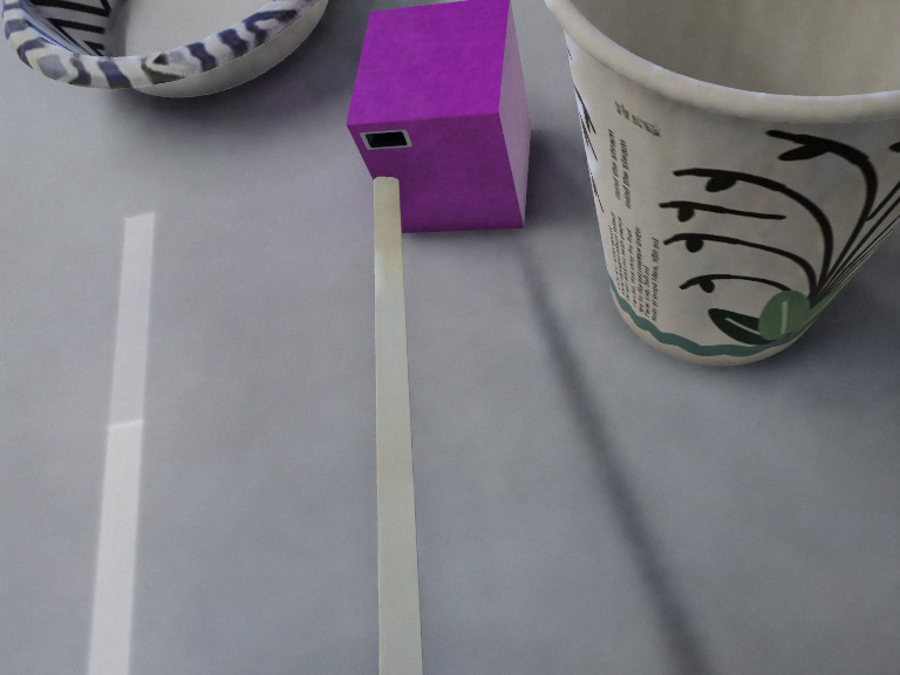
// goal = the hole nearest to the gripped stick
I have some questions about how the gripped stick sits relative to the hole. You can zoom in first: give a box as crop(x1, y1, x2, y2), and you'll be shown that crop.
crop(320, 90, 470, 240)
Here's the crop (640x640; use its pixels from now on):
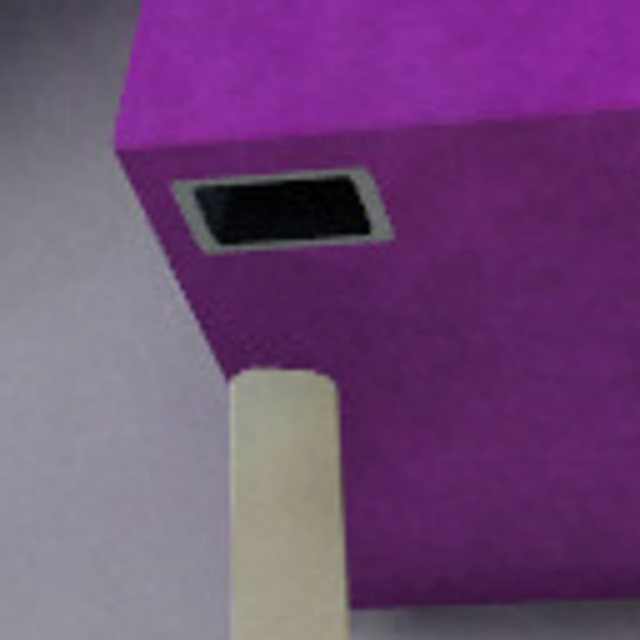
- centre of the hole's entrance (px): [282, 211]
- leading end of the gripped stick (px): [283, 376]
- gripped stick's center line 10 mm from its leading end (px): [286, 475]
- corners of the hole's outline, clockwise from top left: [189, 187], [351, 175], [375, 235], [216, 246]
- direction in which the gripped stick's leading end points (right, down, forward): [-0.08, -0.75, 0.66]
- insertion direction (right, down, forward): [0.10, -0.90, 0.43]
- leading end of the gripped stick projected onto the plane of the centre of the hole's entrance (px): [310, 224]
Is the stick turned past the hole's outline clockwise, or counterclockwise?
clockwise
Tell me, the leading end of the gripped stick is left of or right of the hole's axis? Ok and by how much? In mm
1.9 mm right
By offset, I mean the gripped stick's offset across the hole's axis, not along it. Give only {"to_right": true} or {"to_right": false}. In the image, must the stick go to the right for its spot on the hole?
{"to_right": false}
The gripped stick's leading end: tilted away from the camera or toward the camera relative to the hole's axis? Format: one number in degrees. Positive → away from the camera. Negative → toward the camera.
18
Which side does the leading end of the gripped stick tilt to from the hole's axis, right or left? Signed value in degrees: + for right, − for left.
-7
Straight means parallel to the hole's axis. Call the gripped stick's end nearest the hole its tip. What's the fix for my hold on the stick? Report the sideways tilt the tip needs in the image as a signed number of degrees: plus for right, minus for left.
7°
